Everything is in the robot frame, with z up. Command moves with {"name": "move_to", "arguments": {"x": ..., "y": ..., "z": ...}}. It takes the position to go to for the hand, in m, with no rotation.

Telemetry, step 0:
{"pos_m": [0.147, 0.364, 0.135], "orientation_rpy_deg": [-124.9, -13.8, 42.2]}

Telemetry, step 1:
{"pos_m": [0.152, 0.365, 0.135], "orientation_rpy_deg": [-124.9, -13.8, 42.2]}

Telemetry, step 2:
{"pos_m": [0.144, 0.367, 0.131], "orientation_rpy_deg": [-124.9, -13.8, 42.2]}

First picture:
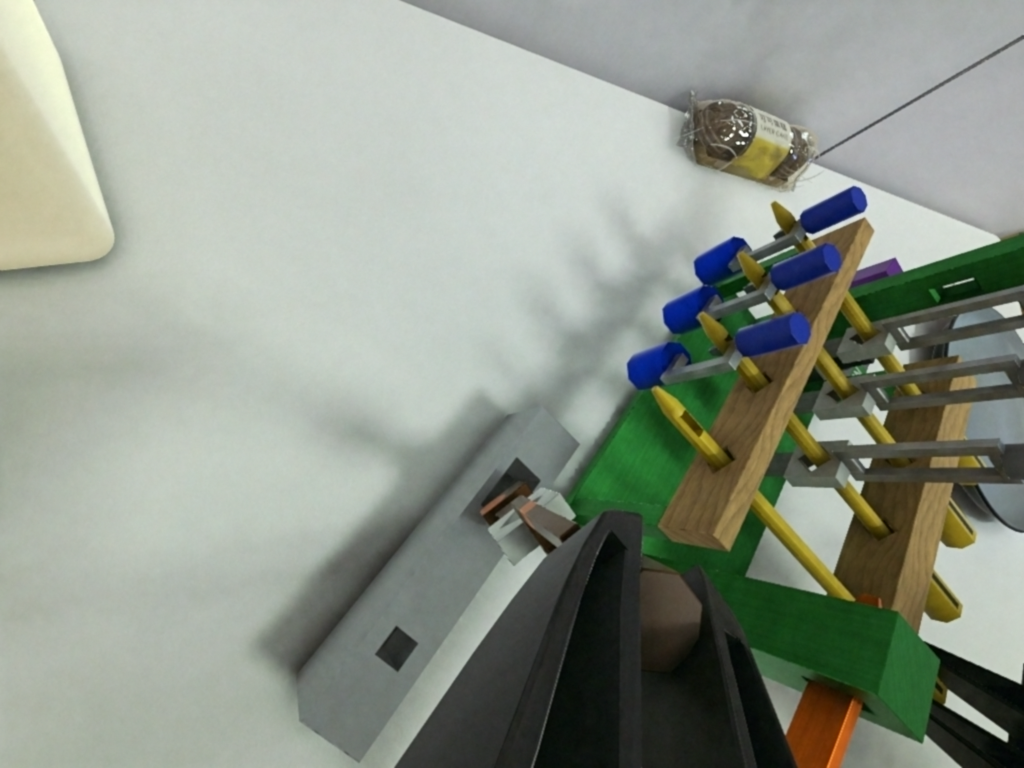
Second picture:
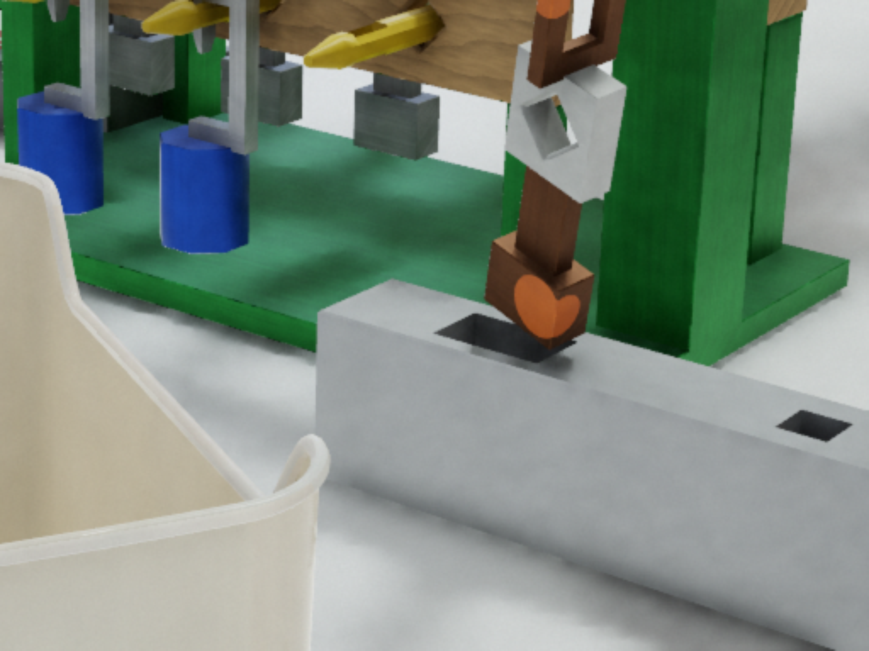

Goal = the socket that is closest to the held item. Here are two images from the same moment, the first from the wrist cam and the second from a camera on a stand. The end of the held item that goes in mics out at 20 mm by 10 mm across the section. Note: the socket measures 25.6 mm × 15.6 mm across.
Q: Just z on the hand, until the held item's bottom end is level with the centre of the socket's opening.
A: {"name": "move_to", "arguments": {"x": 0.144, "y": 0.367, "z": 0.124}}
